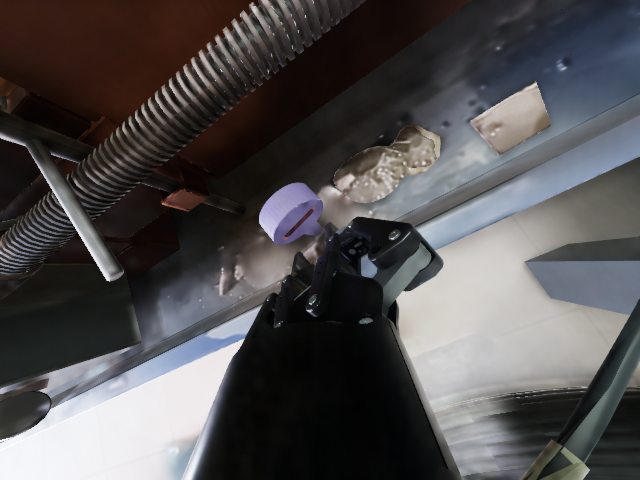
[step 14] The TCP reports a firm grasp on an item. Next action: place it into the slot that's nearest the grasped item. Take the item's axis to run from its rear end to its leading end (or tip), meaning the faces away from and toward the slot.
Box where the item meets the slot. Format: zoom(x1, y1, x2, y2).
zoom(260, 170, 360, 270)
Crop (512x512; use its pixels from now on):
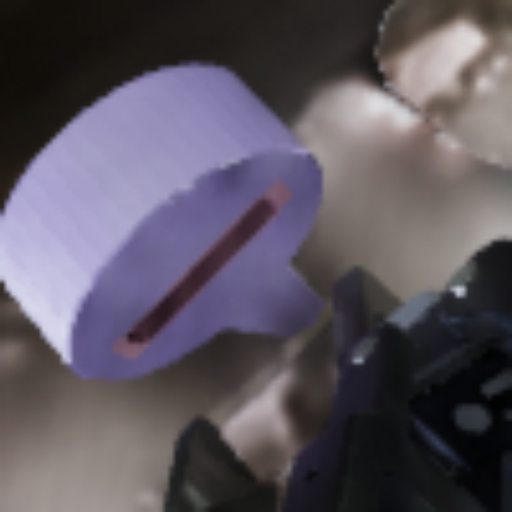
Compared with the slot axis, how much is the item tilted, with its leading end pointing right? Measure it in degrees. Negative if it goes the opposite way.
2.2
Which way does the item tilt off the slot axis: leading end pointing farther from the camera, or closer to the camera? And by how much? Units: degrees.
1.1° closer
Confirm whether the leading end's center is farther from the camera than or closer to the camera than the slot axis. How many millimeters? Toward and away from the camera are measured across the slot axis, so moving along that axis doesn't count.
Can't tell exactly from this view: probably between 5.0 mm closer and 6.0 mm farther. I'd look again from closer, or from another side.
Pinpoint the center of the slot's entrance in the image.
(202, 272)
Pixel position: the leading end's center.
(289, 368)
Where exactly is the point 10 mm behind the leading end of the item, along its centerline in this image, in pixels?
(322, 407)
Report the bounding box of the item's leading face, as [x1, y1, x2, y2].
[214, 298, 366, 433]
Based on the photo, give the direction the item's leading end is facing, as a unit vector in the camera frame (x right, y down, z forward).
[-0.61, -0.74, 0.27]
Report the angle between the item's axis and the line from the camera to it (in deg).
74.1
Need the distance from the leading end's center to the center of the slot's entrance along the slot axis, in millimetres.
25.3
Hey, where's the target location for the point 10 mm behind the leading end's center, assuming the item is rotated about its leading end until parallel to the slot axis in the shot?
(323, 405)
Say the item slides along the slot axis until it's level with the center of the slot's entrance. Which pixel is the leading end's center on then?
(209, 277)
